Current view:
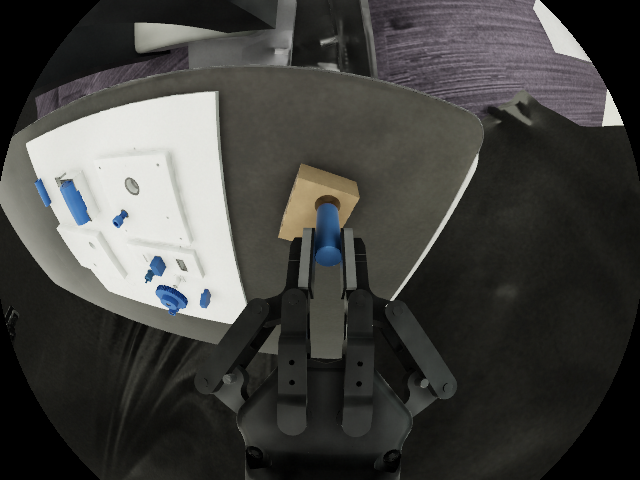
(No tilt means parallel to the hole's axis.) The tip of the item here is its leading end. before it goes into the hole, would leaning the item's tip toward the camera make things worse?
no

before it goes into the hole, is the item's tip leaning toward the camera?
no
